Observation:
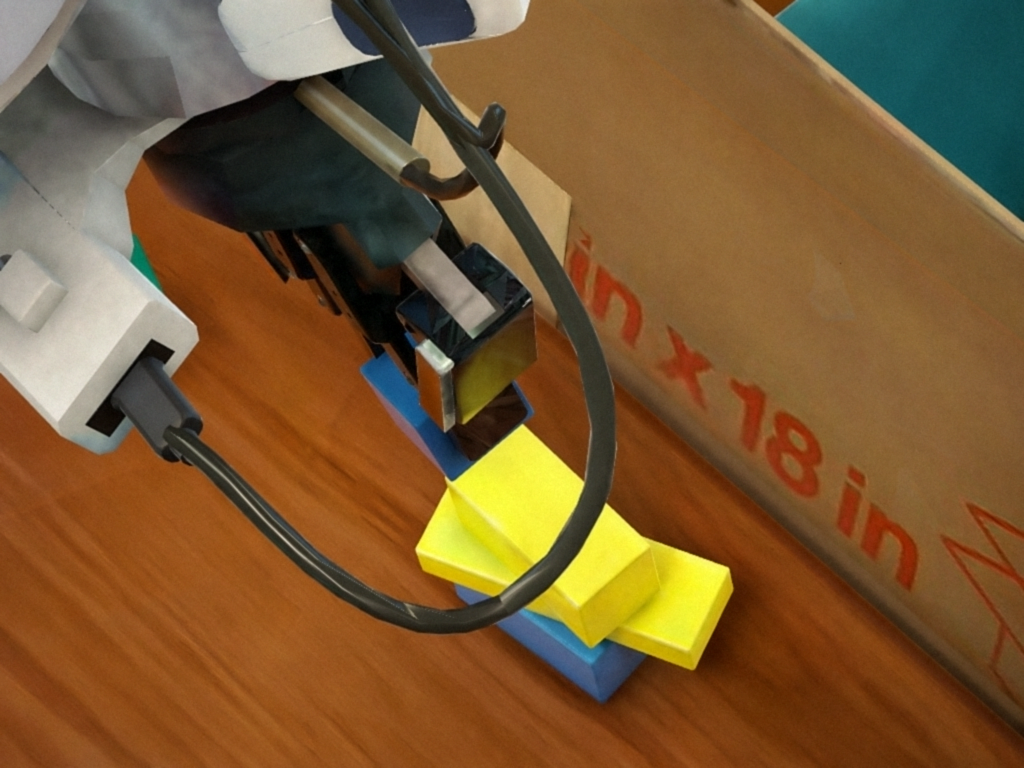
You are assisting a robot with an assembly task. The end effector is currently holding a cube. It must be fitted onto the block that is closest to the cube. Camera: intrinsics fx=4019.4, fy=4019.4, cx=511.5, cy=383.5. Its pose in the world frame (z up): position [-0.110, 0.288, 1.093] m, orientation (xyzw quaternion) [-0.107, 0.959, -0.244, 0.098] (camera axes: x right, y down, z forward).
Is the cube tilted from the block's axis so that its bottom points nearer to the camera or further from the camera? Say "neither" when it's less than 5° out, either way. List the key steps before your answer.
Bottom at (465, 419)
10 mm back along its center line: (453, 400)
If it were straight, that would be at (460, 401)
The difference has a component of 4.1 px further from the camera
At about 3.16 px/mm, that's 4.1 / 3.16 = 1.3 mm
Its top leans asin(1.3 / 10) = 7° that way, so its bottom points nearer to the camera
Final answer: Nearer
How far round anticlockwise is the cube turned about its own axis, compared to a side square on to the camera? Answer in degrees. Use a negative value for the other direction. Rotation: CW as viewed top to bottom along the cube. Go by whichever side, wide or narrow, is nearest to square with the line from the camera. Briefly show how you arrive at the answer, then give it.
Across its bottom, its midline runs from (424, 454) to (507, 384)
Square to the camera, that would run from (419, 448) to (511, 389)
So it's rolled about 9° anticlockwise
Final answer: 9
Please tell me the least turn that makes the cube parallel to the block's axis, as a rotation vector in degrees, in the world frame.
[-2, -12, 0]
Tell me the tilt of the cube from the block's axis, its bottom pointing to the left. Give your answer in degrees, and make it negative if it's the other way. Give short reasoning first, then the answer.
Bottom at (465, 419)
10 mm back along its center line: (453, 400)
If it were straight, that would be at (460, 401)
The difference has a component of 6.4 px to the left
At about 3.66 px/mm, that's 6.4 / 3.66 = 1.7 mm
Its top leans asin(1.7 / 10) = 10° that way, so its bottom points to the right
Final answer: -10
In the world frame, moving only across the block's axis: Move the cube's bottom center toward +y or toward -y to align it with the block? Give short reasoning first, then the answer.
Move to the right ≈ 14.7 mm, along [-0.87, -0.49, 0.00]
Move further from the camera ≈ 0.9 mm, along [0.49, -0.87, 0.00]
y: 14.7 × -0.49 + 0.9 × -0.87 = -8.0 mm
Final answer: -y
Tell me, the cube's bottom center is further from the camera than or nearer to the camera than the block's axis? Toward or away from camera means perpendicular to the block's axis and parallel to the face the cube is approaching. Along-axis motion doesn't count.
Nearer
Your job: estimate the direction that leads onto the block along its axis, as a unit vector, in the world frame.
[0.00, 0.00, -1.00]
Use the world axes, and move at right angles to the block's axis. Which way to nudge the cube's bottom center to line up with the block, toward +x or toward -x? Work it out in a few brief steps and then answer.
Move to the right ≈ 14.7 mm, along [-0.87, -0.49, 0.00]
Move further from the camera ≈ 0.9 mm, along [0.49, -0.87, 0.00]
x: 14.7 × -0.87 + 0.9 × 0.49 = -12.3 mm
Final answer: -x
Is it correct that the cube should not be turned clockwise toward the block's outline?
Yes
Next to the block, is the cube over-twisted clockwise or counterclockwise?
clockwise
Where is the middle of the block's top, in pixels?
(546, 510)
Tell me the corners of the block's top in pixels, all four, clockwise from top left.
(442, 476), (515, 415), (652, 544), (578, 607)
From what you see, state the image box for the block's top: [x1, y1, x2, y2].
[442, 415, 652, 607]
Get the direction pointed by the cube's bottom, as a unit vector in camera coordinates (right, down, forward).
[0.33, 0.54, 0.78]
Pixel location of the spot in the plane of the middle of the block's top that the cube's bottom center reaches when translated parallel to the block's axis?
(498, 527)
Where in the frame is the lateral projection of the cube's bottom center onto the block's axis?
(516, 401)
